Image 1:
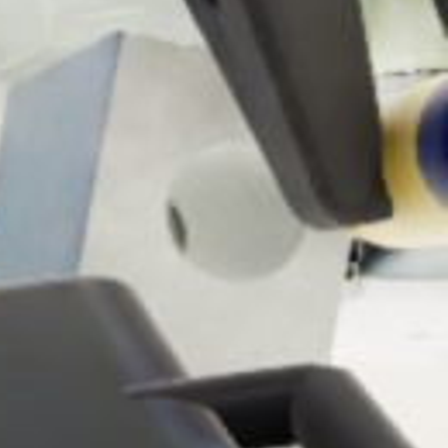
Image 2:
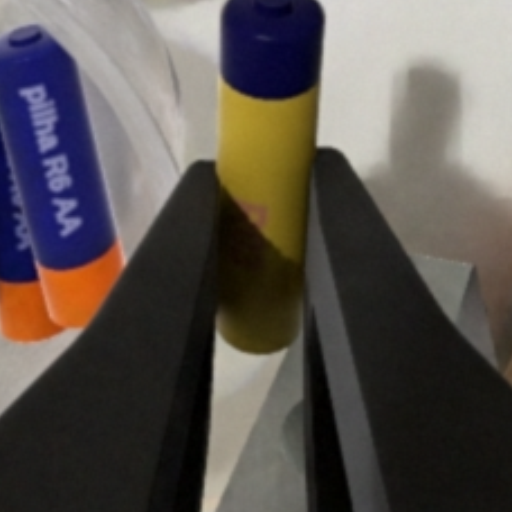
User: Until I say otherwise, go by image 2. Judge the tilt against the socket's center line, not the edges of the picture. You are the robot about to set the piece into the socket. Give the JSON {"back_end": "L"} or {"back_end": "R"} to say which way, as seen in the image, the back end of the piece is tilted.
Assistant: {"back_end": "R"}
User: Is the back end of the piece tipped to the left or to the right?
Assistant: right
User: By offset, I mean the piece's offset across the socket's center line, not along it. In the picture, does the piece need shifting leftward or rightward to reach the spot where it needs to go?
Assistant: It needs shifting rightward.
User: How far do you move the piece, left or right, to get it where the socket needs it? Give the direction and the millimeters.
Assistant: 3.0 mm right
